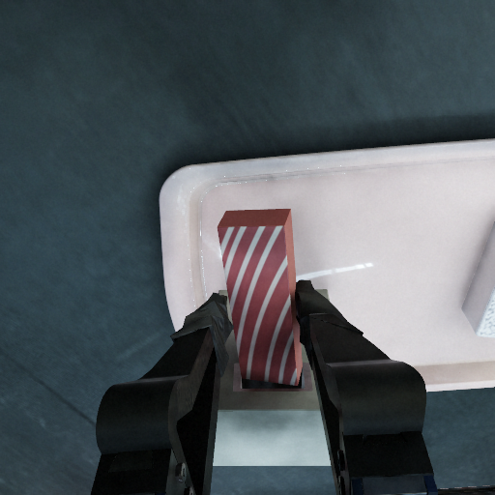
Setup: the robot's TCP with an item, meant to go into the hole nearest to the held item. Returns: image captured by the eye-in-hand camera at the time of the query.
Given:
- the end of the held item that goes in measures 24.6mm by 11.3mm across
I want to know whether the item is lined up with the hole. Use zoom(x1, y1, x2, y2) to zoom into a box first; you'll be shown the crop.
zoom(130, 160, 400, 430)
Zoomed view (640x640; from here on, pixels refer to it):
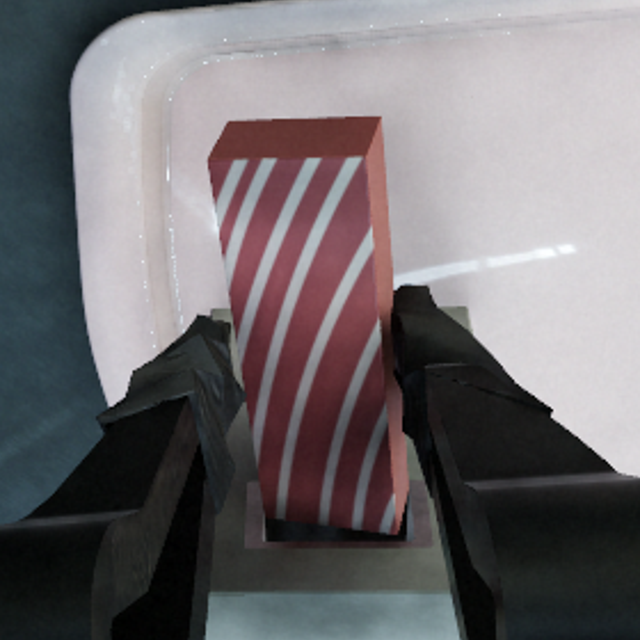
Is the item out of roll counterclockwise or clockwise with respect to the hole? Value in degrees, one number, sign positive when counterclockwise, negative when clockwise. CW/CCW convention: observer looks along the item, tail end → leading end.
-15
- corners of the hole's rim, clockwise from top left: [263, 487], [409, 486], [415, 540], [262, 541]
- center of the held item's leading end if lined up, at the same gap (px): [337, 505]
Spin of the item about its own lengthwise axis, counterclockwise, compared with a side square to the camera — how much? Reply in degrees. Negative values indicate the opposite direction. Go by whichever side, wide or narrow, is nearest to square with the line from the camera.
-19
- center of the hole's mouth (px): [337, 513]
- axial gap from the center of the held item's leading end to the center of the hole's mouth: 1.9 mm
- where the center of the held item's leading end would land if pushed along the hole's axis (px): [337, 511]
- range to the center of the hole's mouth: 23.1 cm
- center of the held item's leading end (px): [337, 504]
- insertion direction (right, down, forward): [0.02, 0.86, 0.51]
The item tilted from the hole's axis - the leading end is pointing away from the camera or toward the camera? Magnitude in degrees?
away, 2 deg
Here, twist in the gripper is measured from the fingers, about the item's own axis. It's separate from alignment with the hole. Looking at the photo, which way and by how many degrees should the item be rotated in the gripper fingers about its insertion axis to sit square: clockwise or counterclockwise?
counterclockwise, 15°
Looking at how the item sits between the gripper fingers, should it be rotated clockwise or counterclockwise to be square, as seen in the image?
Counterclockwise
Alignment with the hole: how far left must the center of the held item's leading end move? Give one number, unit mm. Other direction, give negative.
0.0
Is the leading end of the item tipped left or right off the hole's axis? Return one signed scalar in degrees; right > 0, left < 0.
6
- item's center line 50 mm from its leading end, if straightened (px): [339, 273]
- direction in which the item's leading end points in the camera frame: [0.12, 0.84, 0.53]
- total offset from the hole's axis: 0.4 mm
